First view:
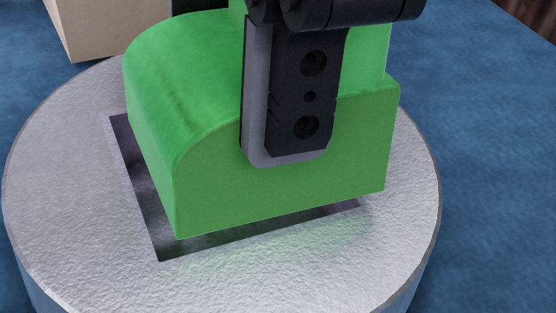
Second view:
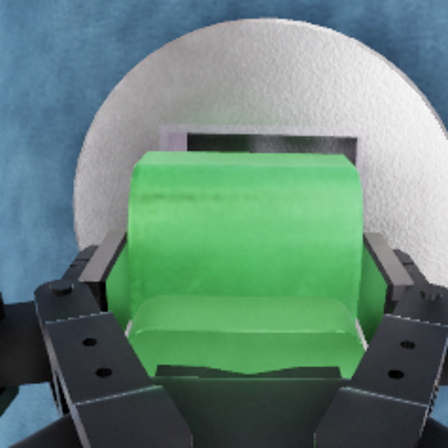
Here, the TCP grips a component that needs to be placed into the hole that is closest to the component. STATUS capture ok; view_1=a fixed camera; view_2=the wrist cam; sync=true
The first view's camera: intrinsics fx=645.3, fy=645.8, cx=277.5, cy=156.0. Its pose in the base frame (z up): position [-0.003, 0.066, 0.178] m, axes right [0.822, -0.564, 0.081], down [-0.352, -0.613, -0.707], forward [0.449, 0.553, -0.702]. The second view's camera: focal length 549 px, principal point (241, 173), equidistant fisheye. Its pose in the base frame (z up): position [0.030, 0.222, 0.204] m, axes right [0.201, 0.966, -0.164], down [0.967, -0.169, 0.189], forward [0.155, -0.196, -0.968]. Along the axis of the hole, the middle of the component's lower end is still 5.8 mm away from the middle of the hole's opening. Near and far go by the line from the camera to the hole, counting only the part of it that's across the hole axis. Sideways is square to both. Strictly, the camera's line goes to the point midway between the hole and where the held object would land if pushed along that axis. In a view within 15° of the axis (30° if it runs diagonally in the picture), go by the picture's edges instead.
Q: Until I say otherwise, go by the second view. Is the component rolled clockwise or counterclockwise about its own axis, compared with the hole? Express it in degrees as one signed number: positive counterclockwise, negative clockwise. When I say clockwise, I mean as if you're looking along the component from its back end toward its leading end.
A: -1

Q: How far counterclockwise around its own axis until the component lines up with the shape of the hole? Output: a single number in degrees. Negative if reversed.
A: 1

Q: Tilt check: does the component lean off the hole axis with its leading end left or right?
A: Left

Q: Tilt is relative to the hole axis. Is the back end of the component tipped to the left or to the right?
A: right

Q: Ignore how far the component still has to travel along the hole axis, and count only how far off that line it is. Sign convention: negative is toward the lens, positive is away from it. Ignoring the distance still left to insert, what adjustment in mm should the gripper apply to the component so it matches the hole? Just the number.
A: -6
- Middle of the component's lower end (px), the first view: (248, 153)
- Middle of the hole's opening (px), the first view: (229, 159)
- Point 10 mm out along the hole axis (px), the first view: (229, 136)
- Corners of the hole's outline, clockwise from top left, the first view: (108, 116), (281, 82), (361, 206), (158, 262)
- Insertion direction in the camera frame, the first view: [-0.08, 0.71, 0.70]
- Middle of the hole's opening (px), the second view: (261, 229)
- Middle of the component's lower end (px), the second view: (243, 246)
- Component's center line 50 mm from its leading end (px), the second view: (244, 316)
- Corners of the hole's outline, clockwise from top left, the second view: (167, 132), (360, 137), (350, 319), (173, 308)
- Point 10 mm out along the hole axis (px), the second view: (257, 238)
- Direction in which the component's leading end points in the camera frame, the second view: [0.00, -0.22, 0.98]
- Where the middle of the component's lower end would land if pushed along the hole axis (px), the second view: (246, 240)
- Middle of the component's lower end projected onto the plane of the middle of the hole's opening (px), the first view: (247, 166)

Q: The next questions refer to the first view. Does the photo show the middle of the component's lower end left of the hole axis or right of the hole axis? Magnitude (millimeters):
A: Right, 6 mm
